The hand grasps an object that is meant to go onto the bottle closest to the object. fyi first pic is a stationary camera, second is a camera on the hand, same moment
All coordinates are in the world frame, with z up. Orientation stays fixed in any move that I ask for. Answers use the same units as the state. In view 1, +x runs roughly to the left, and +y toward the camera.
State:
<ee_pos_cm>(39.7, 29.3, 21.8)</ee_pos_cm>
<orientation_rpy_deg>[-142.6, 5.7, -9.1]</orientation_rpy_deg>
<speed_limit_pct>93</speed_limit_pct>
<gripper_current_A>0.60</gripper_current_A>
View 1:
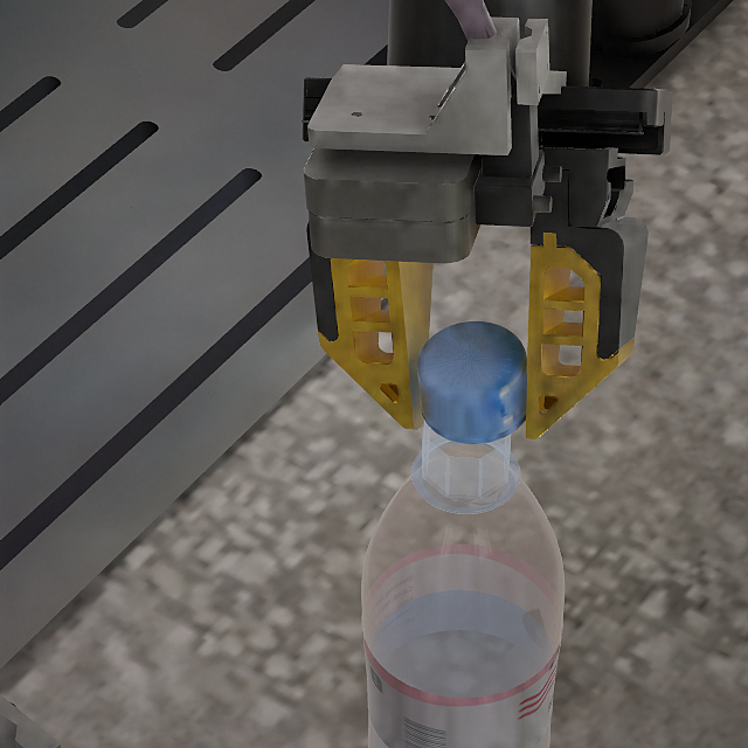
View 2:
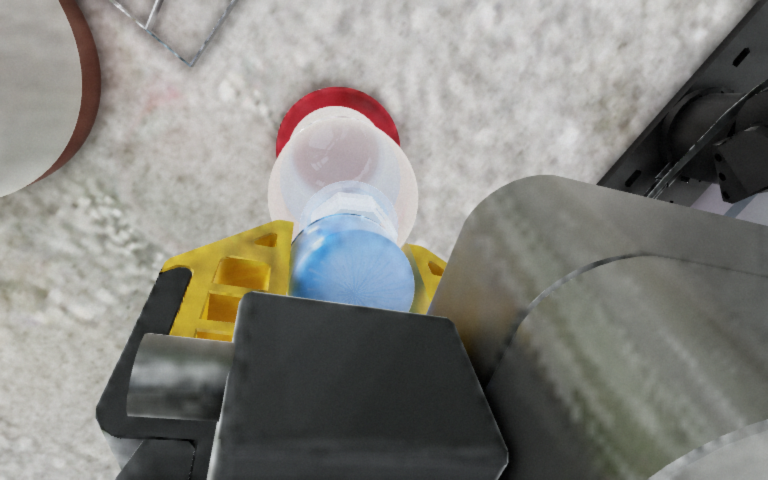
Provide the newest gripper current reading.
0.60 A
